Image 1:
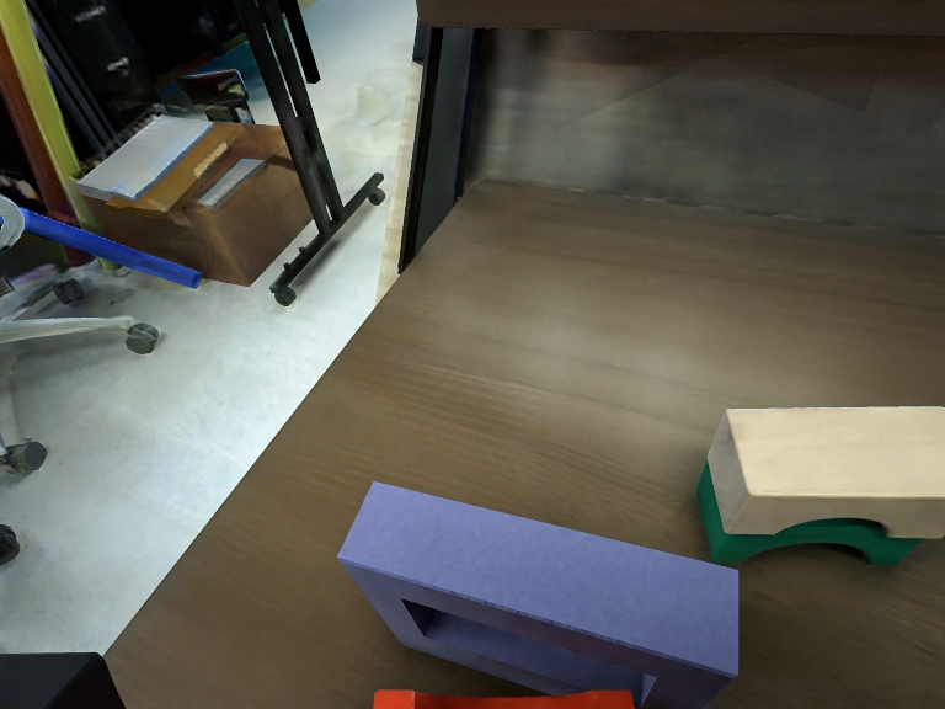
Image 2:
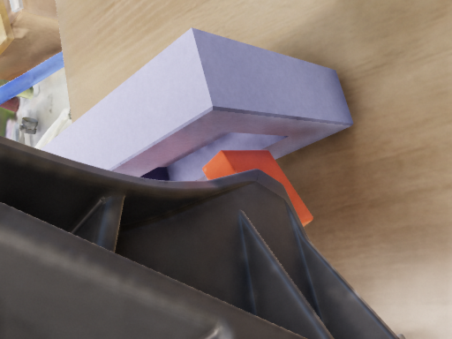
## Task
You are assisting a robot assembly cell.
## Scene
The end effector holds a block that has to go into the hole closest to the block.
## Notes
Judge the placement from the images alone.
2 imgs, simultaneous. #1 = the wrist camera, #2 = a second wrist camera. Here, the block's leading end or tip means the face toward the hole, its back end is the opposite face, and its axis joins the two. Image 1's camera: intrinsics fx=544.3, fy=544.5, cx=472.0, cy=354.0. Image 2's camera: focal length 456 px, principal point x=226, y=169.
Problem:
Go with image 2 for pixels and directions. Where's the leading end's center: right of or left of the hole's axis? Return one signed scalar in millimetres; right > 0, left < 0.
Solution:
-4
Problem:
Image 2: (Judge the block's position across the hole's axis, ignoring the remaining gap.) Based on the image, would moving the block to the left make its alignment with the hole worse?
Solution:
Yes
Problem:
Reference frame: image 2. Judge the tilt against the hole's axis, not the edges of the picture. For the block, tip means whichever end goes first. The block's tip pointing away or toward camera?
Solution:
away
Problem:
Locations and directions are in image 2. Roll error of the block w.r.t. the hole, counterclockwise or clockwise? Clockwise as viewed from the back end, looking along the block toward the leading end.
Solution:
clockwise
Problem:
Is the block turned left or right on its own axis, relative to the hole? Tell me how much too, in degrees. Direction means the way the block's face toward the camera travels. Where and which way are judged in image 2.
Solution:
right, 6°
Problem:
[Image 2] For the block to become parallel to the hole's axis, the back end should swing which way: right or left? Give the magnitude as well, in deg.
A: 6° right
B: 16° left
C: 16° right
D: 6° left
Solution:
B
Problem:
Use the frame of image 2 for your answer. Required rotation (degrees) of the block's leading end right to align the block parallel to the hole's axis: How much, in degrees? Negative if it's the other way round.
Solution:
16
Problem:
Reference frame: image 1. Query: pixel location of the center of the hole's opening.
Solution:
x=523, y=653
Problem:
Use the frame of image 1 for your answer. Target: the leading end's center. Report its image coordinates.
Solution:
x=501, y=695
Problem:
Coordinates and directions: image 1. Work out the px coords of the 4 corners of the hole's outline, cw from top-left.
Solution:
x=400, y=598, x=657, y=677, x=641, y=707, x=423, y=636
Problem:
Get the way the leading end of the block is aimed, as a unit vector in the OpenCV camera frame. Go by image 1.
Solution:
[0.01, -0.80, 0.60]
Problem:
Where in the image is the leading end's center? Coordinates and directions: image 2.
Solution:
x=189, y=199
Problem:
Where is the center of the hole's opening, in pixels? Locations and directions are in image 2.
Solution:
x=192, y=167
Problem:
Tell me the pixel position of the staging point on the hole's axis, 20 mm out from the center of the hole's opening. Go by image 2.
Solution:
x=205, y=221
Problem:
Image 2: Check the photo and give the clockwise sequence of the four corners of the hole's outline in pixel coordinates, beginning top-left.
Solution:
x=104, y=196, x=222, y=131, x=289, y=136, x=172, y=191
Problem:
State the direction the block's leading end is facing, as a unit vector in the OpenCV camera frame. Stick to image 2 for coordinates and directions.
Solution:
[-0.51, -0.81, 0.31]
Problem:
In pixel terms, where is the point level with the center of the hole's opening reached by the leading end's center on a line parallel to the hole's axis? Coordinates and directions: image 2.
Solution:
x=182, y=170
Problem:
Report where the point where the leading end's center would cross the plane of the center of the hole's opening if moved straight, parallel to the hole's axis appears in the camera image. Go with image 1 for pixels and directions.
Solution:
x=513, y=648
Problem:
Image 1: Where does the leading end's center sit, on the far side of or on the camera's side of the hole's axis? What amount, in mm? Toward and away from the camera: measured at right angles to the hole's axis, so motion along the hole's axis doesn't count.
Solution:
camera's side, 2 mm
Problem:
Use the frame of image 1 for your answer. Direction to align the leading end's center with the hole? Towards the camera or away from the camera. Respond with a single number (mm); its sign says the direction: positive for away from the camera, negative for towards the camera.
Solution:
2
